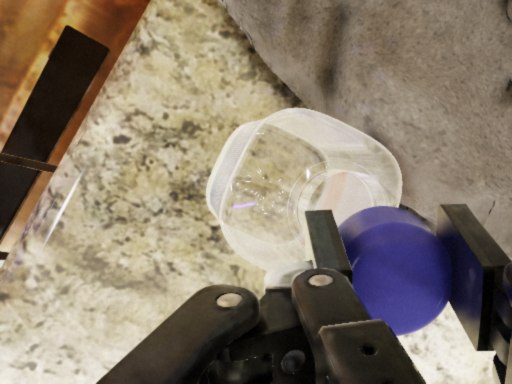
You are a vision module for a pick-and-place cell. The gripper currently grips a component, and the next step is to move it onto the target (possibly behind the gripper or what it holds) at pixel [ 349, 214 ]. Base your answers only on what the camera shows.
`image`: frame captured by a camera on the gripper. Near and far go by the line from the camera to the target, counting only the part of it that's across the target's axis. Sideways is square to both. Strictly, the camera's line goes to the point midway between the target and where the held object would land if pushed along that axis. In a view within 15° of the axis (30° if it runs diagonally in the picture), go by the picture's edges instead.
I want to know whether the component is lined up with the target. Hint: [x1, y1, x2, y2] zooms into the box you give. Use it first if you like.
[240, 114, 510, 384]
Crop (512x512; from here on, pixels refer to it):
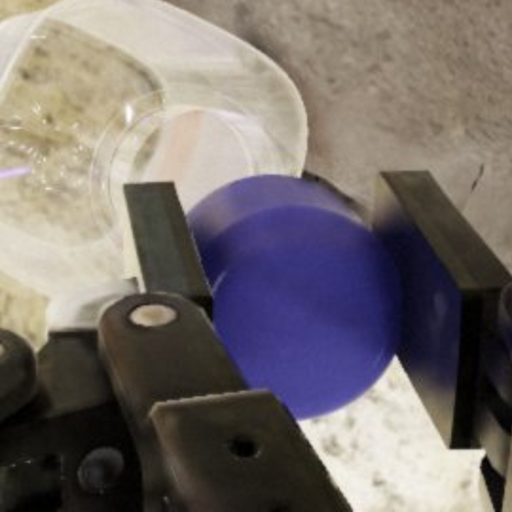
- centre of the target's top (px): [208, 191]
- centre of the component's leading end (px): [266, 275]
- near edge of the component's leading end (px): [173, 230]
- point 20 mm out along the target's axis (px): [248, 207]
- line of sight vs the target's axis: 17°
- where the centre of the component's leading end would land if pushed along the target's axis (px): [248, 265]
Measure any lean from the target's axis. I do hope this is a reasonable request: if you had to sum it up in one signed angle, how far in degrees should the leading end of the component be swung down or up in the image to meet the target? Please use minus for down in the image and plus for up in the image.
-11°
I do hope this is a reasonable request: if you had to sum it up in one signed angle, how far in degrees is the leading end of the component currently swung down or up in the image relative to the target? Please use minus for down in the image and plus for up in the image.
+11°
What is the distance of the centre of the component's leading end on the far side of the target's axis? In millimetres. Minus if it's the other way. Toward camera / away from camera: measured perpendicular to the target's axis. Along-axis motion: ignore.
11.1
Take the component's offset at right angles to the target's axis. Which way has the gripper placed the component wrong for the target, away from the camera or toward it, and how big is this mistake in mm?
Away from the camera, 11.1 mm.
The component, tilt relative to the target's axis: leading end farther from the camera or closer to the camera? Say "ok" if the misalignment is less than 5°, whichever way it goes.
ok
